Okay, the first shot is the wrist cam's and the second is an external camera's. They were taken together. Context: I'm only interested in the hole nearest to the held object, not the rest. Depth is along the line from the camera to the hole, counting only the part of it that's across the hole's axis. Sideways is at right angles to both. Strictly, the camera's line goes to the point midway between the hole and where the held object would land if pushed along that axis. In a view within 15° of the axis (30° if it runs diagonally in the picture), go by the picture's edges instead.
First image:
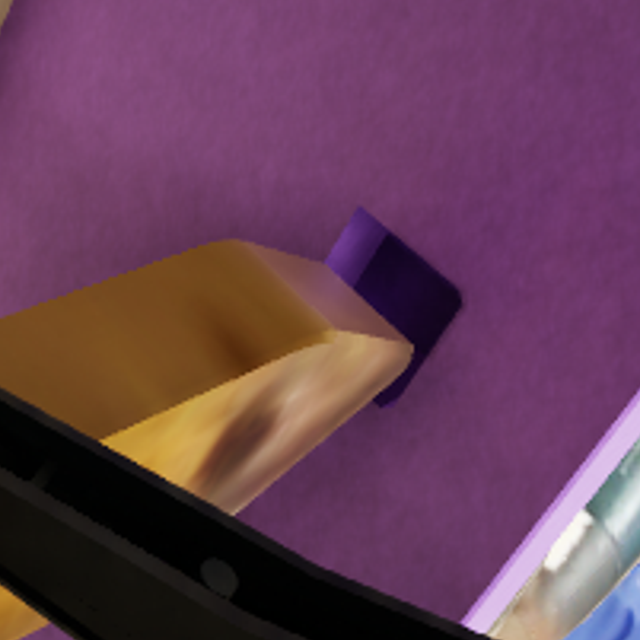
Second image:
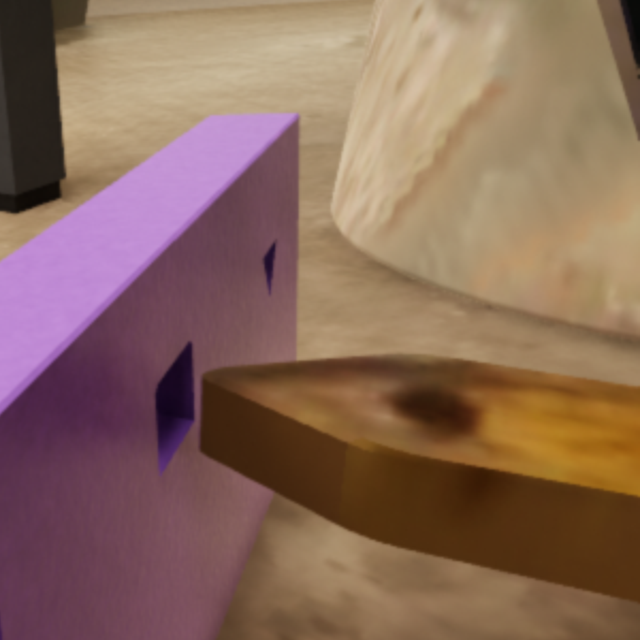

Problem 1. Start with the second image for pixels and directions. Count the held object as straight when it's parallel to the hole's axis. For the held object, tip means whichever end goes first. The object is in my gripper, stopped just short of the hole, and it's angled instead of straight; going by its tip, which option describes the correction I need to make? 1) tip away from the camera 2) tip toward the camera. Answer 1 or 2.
1

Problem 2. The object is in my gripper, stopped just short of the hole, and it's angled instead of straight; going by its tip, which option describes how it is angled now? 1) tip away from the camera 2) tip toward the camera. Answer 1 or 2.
2

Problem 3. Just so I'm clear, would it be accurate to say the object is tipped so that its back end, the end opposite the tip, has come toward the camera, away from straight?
No

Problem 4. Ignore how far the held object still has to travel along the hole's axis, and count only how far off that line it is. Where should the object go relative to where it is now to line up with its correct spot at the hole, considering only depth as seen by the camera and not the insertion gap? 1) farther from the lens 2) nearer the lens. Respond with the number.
1

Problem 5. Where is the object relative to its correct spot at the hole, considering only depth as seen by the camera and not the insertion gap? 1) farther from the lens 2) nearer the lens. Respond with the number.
2

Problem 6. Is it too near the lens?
Yes
